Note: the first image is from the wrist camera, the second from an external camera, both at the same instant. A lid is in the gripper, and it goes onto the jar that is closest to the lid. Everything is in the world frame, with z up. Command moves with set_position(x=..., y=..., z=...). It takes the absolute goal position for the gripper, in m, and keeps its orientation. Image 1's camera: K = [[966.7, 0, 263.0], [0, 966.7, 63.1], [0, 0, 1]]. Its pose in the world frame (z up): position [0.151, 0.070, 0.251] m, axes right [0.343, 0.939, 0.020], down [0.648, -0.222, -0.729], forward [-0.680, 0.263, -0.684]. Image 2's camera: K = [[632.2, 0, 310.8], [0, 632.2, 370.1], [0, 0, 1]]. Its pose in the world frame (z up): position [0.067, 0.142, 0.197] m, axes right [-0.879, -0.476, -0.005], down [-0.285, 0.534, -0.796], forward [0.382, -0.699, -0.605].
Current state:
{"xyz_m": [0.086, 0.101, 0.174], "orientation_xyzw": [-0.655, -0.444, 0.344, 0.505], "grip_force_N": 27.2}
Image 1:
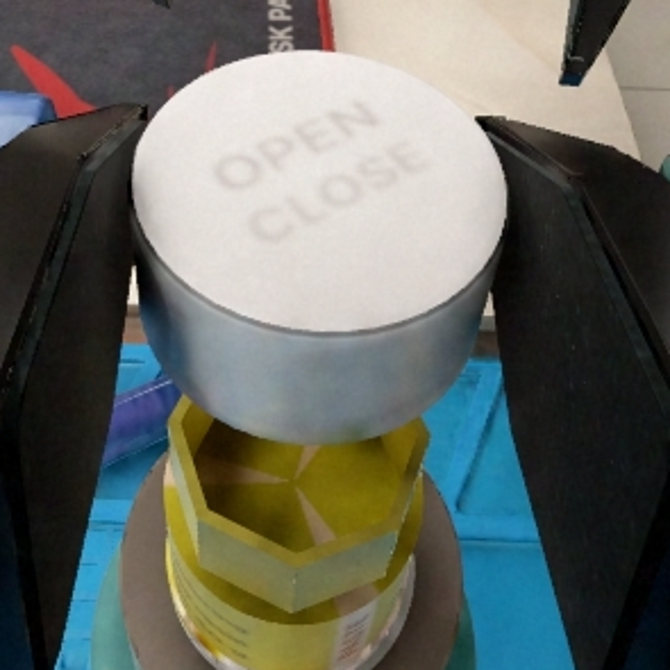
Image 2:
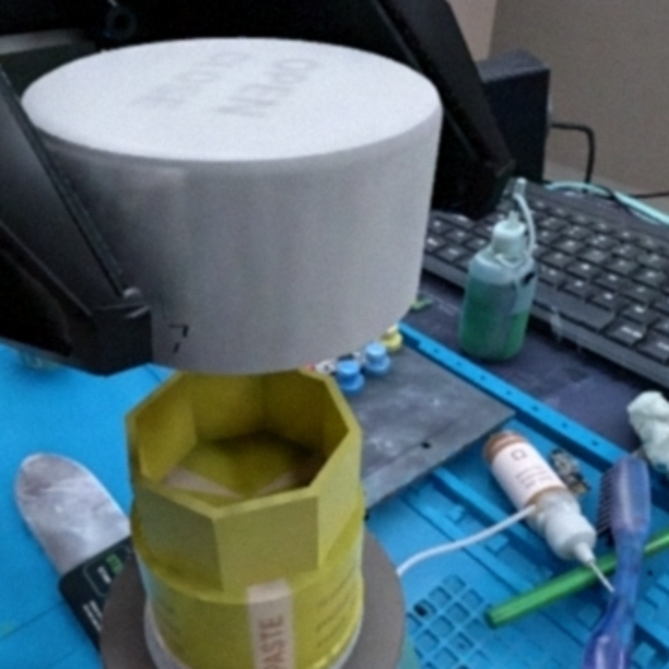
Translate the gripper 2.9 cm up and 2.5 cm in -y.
set_position(x=0.086, y=0.076, z=0.203)
